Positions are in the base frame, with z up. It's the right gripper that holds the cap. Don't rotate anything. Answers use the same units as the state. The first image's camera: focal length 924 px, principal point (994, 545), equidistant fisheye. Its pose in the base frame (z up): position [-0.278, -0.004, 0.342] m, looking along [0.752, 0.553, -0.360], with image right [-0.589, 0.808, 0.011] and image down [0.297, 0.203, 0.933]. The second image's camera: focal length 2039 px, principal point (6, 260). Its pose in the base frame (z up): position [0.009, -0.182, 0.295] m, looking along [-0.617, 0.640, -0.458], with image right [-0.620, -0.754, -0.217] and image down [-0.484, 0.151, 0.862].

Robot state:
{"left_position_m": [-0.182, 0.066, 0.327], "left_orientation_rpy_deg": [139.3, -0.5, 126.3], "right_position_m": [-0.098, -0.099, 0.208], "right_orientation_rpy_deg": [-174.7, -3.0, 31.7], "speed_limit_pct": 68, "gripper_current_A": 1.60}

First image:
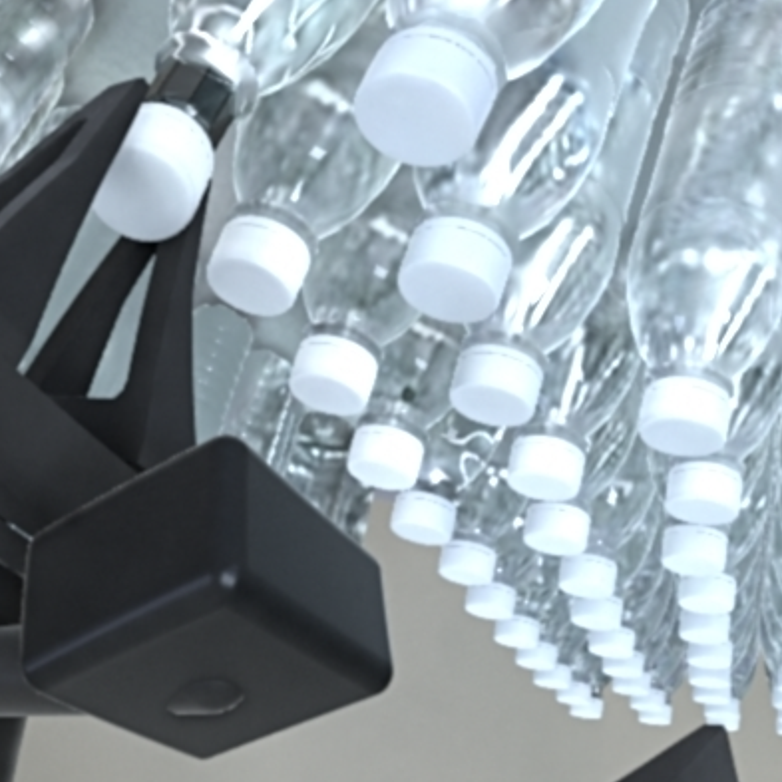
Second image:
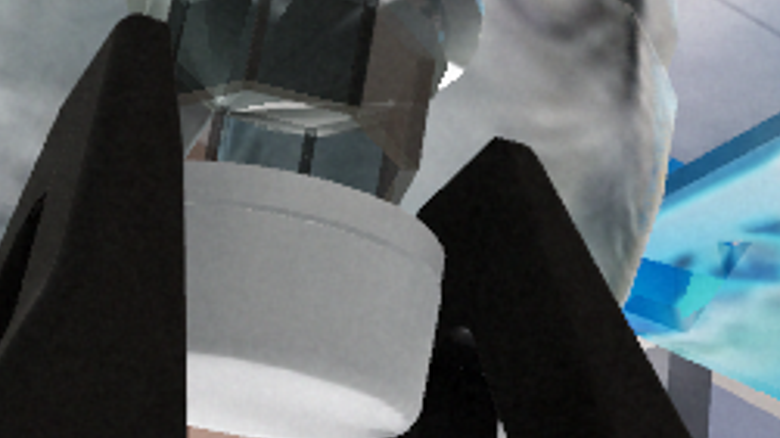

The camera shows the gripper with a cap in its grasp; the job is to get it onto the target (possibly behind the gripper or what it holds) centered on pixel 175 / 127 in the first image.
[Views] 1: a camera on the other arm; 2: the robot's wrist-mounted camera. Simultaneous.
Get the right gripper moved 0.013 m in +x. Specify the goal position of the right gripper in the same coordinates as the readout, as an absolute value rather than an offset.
[-0.085, -0.099, 0.208]
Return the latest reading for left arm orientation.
[139.3, -0.5, 126.3]
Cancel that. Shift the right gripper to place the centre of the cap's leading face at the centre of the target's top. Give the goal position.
[-0.099, -0.098, 0.201]
